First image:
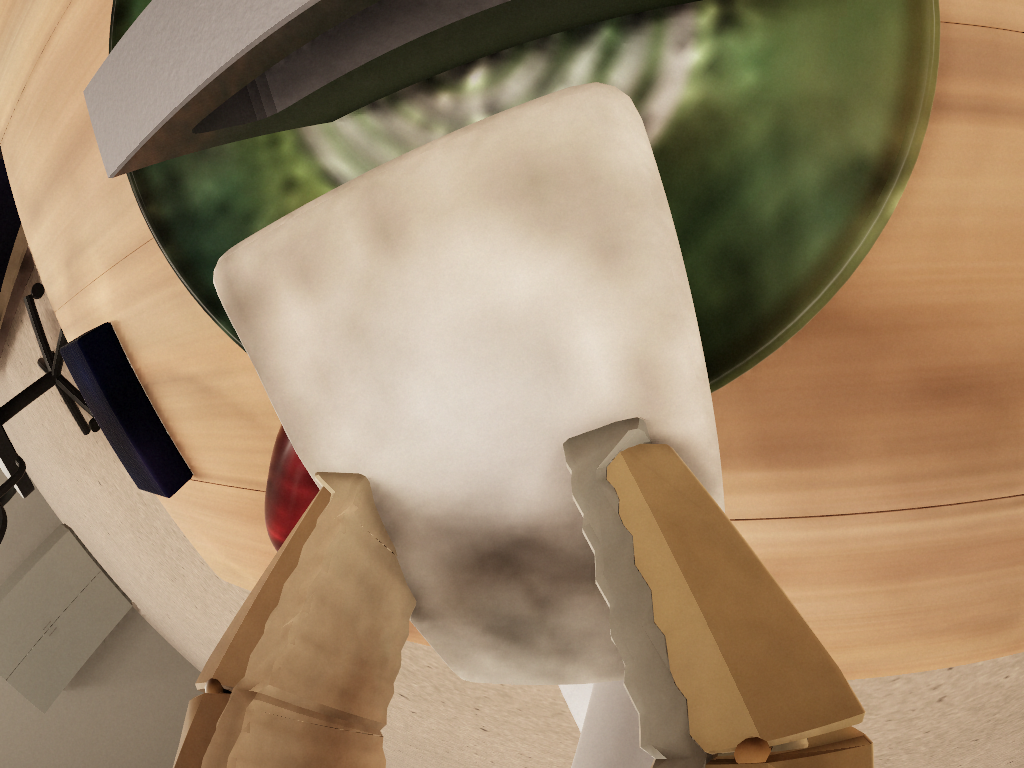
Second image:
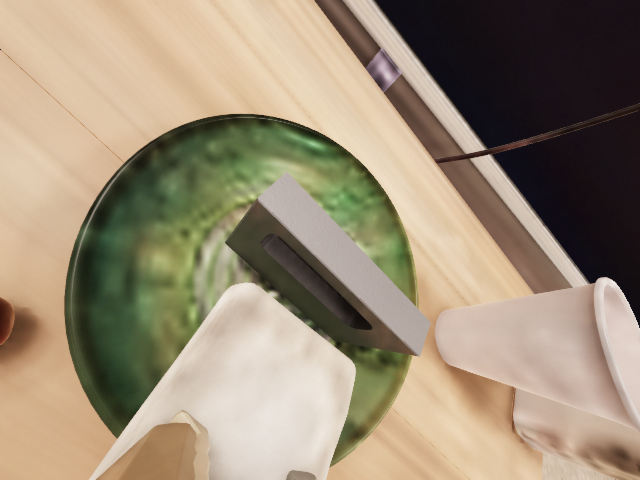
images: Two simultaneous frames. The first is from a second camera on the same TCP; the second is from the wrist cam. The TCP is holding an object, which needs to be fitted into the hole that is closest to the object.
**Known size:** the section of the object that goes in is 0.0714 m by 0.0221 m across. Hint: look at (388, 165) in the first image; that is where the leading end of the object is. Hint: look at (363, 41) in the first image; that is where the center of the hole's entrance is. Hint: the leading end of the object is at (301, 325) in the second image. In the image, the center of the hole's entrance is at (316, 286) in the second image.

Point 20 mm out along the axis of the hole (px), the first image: (399, 151)
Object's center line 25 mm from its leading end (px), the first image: (448, 317)
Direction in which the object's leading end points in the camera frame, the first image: [-0.34, -0.88, -0.34]
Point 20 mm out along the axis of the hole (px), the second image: (294, 319)
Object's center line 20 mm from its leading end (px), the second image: (278, 371)
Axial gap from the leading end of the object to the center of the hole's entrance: 21.8 mm
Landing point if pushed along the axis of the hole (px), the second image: (326, 287)
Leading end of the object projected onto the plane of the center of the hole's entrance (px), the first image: (345, 35)
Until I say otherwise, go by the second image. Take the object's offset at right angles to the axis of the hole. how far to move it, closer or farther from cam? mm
farther, 5.7 mm
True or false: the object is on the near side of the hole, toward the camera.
True
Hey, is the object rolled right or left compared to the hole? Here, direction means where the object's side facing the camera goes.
Right
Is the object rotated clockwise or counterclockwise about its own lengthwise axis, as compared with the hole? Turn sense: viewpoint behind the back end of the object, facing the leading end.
Clockwise
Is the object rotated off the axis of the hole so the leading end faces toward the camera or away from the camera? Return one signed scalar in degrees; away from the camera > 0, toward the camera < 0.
2
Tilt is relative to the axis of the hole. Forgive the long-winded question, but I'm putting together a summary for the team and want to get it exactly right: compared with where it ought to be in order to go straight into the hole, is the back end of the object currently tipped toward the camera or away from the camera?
Toward
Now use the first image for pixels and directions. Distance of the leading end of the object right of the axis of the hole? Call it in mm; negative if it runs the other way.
-2.3
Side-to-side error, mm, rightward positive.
-2.3 mm
